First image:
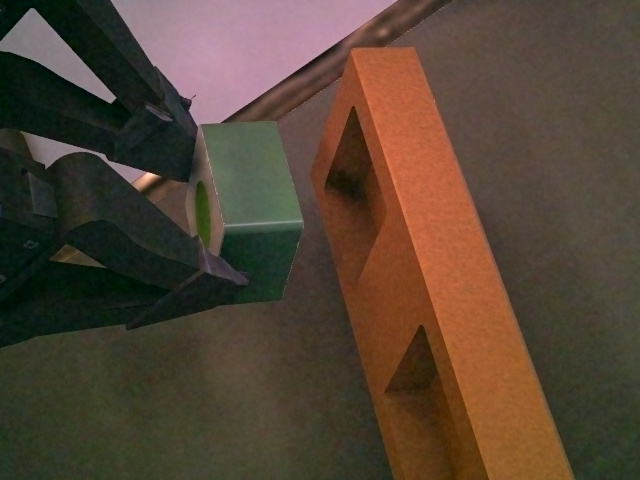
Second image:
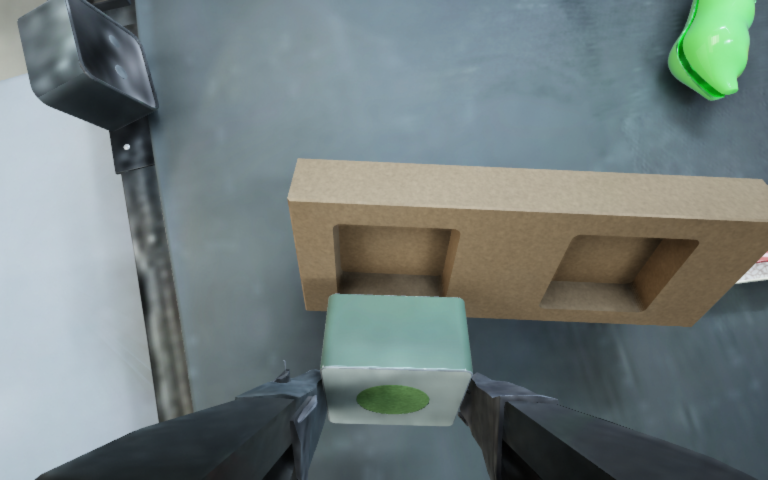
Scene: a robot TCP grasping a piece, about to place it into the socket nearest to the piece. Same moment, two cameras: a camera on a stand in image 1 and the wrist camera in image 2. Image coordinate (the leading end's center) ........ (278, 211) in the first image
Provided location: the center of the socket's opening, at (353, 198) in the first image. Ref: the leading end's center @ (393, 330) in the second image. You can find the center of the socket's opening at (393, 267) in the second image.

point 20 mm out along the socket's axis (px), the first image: (285, 202)
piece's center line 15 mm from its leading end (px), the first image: (226, 215)
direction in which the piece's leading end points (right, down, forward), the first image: [0.95, -0.07, 0.29]
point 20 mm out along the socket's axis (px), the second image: (392, 319)
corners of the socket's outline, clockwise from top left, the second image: (332, 223), (461, 229), (444, 304), (337, 299)
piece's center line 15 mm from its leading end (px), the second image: (393, 377)
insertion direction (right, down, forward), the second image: [0.03, -0.73, 0.68]
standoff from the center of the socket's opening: 0.021 m
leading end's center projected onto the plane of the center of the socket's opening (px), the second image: (394, 274)
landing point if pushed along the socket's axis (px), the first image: (350, 208)
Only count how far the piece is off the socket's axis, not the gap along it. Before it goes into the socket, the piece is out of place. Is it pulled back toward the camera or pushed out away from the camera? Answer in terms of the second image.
Pushed out
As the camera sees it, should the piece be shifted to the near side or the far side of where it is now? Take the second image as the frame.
the near side
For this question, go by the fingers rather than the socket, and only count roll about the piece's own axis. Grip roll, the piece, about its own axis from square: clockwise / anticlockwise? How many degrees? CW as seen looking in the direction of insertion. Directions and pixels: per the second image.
1° clockwise
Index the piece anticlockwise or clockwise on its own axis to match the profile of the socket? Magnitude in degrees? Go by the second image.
0°
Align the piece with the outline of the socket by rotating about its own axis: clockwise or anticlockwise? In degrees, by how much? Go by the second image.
0°
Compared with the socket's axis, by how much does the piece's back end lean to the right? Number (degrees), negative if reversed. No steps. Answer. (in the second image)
1
